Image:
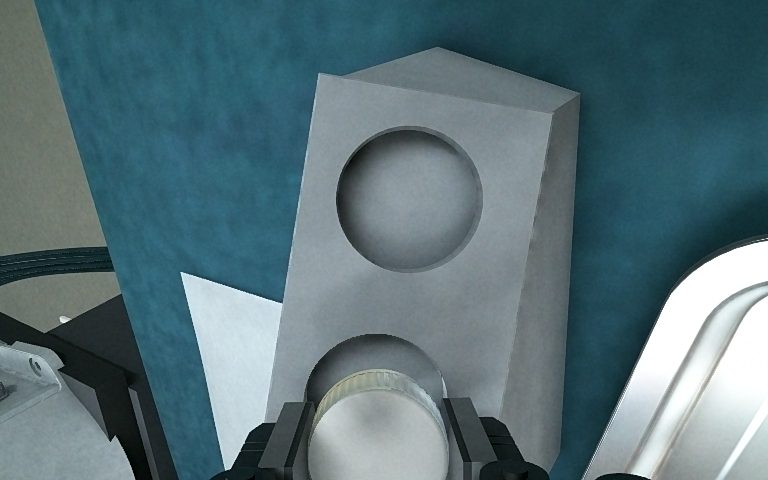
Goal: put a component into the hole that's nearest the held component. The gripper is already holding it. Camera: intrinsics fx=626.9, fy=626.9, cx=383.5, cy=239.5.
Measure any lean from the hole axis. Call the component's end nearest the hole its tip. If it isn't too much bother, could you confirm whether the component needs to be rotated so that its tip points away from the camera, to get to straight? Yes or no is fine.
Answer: No
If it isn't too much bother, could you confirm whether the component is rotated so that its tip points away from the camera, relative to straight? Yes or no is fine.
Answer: Yes
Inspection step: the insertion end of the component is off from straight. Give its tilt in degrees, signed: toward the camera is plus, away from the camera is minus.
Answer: -2°
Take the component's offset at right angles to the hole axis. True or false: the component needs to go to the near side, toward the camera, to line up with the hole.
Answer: True
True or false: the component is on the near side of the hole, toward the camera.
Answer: False
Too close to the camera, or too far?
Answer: Too far.
